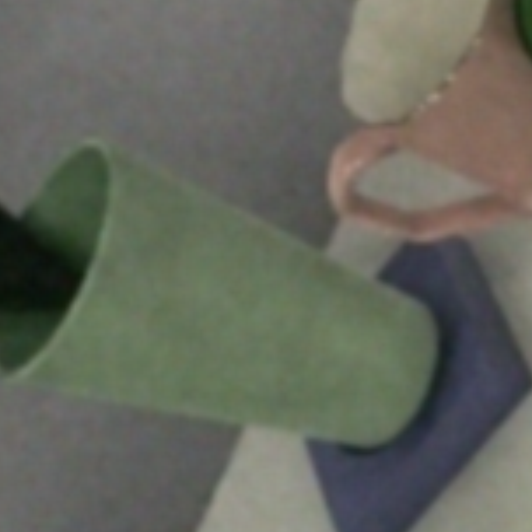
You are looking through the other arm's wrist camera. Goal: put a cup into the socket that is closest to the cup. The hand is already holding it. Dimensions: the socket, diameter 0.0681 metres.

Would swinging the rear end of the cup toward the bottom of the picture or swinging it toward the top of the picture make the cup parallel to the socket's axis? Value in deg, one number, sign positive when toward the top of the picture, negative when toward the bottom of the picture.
+1.1

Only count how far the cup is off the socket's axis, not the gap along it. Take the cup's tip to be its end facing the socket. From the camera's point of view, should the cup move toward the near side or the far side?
Toward the far side.

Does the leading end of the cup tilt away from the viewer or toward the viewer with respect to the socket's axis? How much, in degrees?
Toward, 3.7 degrees

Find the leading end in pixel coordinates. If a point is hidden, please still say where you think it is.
[394, 375]

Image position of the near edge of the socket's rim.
[426, 392]

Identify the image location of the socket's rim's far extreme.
[339, 360]

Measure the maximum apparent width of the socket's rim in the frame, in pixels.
170 px

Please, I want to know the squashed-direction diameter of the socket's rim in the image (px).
93 px

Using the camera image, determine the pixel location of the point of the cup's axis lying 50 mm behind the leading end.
[274, 333]

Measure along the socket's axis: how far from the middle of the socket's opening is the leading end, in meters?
0.0031 m

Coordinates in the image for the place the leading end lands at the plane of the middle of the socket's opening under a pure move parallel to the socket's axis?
[401, 377]

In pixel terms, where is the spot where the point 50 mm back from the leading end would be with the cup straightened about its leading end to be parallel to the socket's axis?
[278, 332]
